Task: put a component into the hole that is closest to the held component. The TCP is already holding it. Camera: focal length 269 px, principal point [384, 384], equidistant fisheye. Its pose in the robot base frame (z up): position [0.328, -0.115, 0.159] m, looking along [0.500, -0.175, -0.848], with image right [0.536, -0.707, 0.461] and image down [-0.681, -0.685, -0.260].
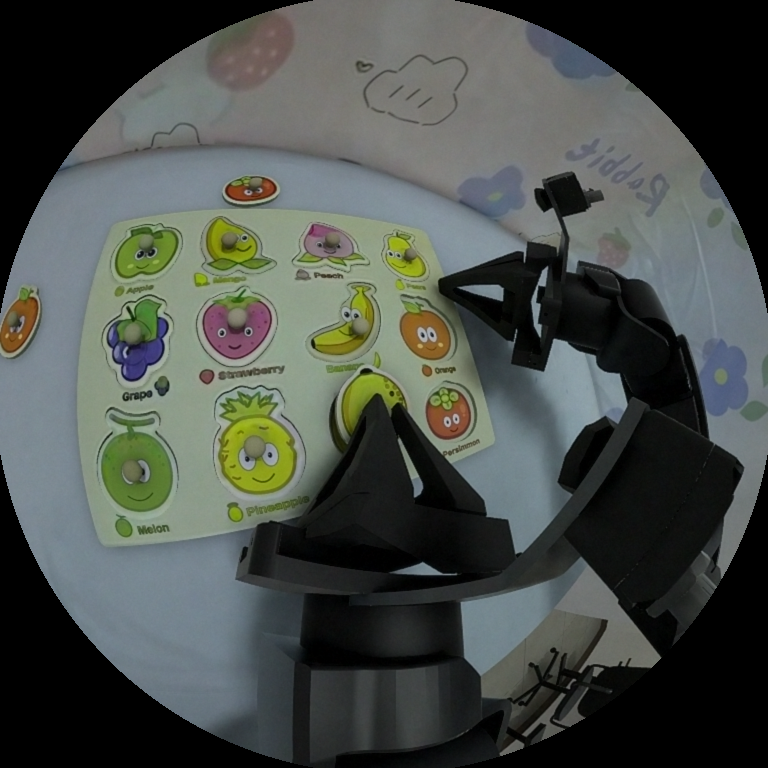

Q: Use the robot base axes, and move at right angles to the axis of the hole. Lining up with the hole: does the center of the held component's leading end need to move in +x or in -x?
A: -x
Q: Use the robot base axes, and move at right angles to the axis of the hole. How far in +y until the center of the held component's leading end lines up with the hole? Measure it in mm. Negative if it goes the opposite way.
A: -3
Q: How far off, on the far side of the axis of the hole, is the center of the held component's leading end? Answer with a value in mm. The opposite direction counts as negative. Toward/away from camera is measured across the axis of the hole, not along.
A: 3
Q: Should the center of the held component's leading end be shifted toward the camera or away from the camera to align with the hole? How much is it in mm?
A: toward, 3 mm
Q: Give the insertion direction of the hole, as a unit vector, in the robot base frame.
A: [0.00, 0.00, -1.00]
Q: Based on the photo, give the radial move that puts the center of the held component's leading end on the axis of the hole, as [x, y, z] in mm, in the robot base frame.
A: [-4.6, -2.8, 0.0]
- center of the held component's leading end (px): [374, 413]
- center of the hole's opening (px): [367, 423]
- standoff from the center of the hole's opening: 9 mm
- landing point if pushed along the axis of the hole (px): [368, 415]
